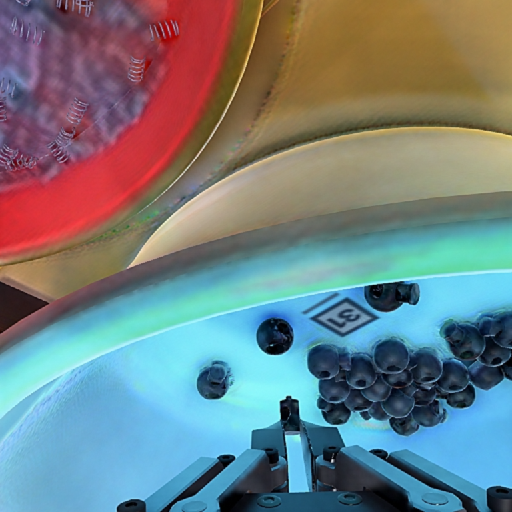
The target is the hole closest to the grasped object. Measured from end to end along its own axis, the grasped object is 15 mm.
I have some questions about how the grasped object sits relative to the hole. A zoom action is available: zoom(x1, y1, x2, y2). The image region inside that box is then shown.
zoom(210, 310, 370, 470)
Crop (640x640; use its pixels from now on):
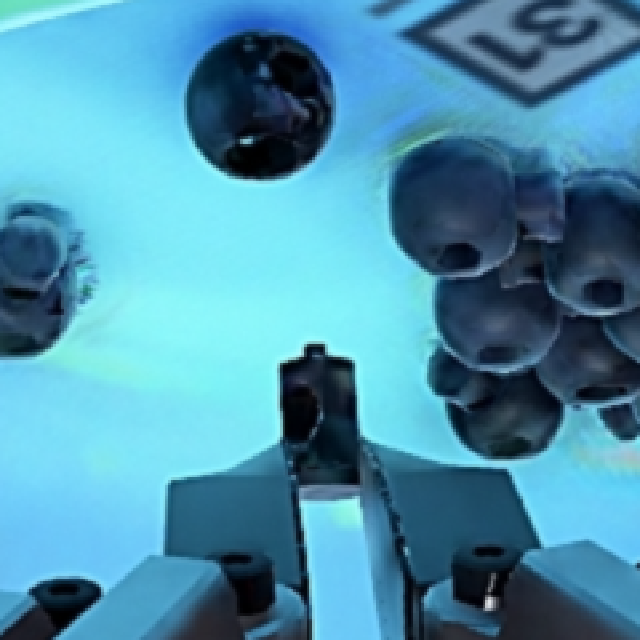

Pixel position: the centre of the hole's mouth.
[262, 156]

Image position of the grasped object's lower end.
[315, 345]

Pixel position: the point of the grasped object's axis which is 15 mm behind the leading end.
[324, 489]

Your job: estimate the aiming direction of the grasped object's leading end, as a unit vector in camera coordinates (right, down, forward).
[-0.03, -0.87, 0.49]

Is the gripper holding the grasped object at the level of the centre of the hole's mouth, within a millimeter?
No

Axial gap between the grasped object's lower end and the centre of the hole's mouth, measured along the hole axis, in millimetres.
26 mm

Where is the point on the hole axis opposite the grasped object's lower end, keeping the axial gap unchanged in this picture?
[273, 363]

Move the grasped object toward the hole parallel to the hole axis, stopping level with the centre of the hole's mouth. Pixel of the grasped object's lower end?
[300, 137]

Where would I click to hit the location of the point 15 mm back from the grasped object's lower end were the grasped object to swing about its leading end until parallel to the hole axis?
[324, 481]

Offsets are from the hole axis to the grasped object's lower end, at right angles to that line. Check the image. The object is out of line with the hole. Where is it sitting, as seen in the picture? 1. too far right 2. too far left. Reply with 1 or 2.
1

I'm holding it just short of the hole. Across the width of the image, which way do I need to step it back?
To the left.

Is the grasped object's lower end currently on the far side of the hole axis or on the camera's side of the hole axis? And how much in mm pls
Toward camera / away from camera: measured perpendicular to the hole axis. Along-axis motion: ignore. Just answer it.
Camera's side, 4 mm

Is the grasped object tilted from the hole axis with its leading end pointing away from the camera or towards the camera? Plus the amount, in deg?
Towards, 11.8°

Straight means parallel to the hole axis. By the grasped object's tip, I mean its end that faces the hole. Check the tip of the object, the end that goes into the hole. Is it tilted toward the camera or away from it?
Toward the camera
